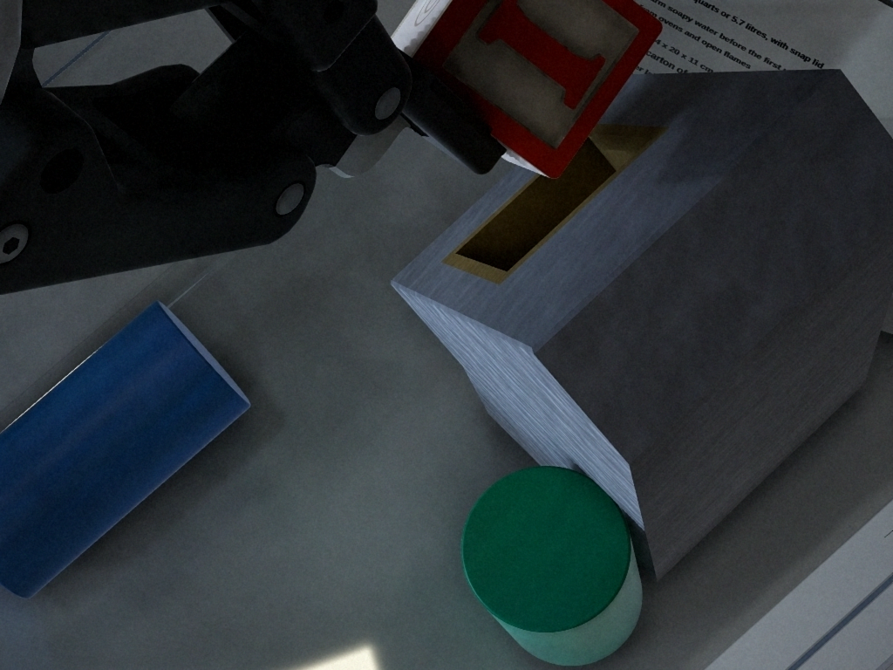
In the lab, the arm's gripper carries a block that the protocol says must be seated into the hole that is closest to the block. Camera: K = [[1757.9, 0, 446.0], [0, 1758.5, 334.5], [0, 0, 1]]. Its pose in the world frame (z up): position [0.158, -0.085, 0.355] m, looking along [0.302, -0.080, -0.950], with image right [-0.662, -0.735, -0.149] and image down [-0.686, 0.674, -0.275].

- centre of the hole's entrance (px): x=548, y=198
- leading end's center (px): x=584, y=98
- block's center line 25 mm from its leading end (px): x=462, y=6
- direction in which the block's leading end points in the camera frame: [0.79, 0.55, 0.26]
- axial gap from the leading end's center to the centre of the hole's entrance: 9 mm
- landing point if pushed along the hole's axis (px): x=619, y=141
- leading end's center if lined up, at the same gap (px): x=513, y=156

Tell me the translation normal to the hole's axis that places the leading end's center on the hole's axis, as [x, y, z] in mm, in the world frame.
[2.1, 14.3, -3.2]

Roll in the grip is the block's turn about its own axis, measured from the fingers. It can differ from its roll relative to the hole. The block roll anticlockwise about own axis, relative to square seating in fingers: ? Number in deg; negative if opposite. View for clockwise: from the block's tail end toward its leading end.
1

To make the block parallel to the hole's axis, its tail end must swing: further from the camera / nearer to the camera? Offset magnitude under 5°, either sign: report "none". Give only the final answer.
none

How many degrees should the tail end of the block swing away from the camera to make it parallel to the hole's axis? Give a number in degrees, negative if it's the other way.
2

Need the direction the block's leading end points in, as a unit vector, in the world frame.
[-0.82, -0.24, -0.52]

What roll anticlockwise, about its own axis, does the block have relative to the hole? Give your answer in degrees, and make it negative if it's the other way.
-4

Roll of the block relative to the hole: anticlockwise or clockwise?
clockwise

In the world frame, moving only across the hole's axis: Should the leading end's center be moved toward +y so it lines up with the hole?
yes

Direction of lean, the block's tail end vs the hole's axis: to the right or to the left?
left

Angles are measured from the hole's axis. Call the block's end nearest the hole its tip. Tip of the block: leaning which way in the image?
Right

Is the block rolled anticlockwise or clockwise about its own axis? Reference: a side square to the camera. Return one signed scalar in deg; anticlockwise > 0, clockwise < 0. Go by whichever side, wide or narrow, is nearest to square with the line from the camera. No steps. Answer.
7
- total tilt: 14°
